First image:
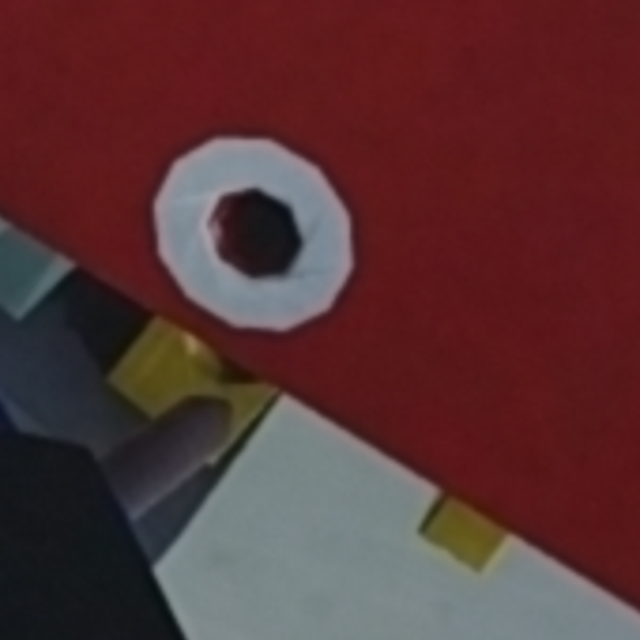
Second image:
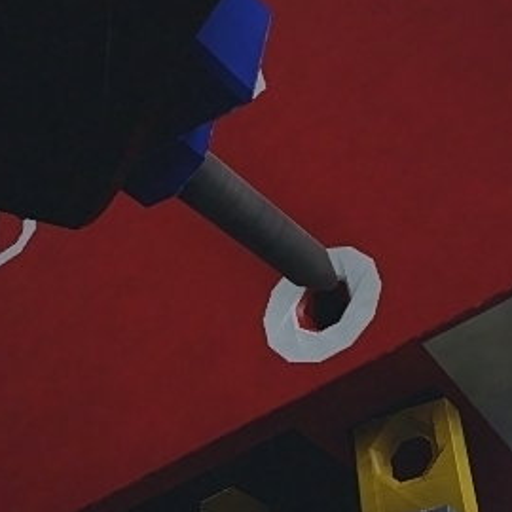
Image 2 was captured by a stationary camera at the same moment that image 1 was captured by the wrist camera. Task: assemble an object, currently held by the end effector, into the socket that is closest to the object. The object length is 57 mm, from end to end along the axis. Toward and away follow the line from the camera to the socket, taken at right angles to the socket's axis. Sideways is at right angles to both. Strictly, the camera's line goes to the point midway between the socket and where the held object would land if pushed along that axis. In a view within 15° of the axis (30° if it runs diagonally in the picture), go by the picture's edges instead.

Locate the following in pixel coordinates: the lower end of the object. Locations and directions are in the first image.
[224, 407]
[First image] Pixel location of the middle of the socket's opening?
[251, 235]
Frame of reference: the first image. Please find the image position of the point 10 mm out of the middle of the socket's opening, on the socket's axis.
[213, 278]
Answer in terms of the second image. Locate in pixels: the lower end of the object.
[333, 284]
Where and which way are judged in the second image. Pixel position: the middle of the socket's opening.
[320, 303]
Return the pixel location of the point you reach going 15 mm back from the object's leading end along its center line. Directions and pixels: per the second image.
[253, 222]
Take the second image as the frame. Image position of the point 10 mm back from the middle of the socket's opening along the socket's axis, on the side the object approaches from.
[286, 268]
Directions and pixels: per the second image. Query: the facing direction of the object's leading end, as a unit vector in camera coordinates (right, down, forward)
[0.60, 0.41, 0.68]
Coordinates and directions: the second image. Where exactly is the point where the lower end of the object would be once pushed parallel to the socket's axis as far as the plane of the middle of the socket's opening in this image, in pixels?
[376, 331]
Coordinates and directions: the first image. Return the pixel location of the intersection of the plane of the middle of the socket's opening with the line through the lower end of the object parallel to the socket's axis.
[270, 346]
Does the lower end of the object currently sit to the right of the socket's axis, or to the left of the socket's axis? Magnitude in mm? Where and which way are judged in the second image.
3.1 mm right
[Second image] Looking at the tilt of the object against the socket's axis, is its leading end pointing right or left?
right
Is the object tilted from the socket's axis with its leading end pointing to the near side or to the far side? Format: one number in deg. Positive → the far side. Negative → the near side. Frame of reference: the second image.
-6.4
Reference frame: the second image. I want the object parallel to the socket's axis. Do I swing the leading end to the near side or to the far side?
far side
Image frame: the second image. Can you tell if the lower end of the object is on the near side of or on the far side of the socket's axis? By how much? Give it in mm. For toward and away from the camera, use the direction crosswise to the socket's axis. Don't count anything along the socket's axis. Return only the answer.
11.6 mm to the near side
